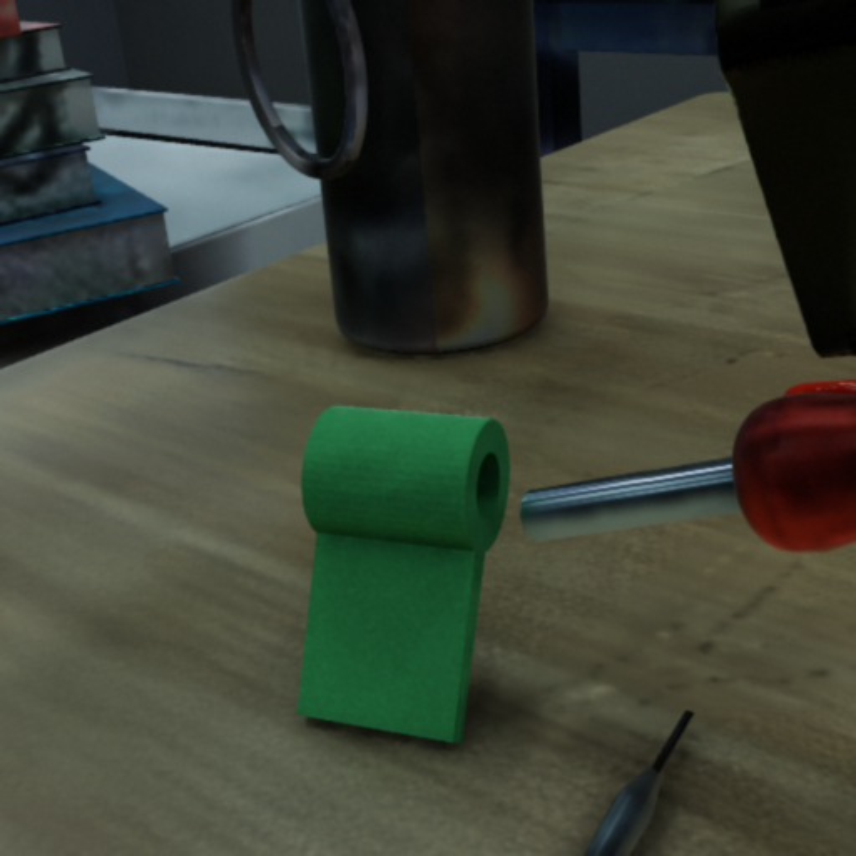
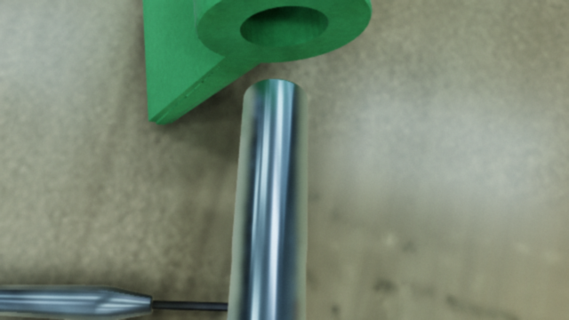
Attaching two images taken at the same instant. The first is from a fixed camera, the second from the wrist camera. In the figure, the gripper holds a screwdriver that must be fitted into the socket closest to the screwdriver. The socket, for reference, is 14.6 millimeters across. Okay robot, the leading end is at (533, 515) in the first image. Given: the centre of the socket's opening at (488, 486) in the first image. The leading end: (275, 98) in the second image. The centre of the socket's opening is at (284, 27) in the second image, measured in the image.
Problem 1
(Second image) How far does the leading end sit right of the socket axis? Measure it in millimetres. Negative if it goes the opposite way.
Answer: -2.6
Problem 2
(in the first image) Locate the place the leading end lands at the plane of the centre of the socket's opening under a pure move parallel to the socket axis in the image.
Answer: (486, 510)
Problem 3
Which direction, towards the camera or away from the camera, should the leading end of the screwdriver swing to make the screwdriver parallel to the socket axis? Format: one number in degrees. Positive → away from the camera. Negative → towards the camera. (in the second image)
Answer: -19
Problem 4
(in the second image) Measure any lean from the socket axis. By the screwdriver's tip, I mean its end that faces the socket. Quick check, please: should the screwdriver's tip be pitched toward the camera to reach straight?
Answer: Yes
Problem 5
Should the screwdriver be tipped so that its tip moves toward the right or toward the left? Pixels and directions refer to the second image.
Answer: Its tip should move toward the left.
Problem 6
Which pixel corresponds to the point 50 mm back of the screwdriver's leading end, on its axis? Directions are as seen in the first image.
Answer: (759, 481)
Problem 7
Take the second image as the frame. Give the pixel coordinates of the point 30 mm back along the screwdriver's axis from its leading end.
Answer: (270, 266)
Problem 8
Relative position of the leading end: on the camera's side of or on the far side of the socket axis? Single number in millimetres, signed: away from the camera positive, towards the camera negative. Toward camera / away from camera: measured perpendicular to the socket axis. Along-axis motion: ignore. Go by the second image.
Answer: +4.5
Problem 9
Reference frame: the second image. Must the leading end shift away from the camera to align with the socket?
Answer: no
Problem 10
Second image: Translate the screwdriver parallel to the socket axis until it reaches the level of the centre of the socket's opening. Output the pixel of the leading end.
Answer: (270, 41)
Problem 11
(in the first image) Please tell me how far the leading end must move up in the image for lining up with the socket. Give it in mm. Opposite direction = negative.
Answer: +5.2
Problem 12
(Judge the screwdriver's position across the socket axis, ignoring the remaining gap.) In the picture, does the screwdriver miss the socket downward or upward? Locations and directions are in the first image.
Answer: It misses downward in the picture.
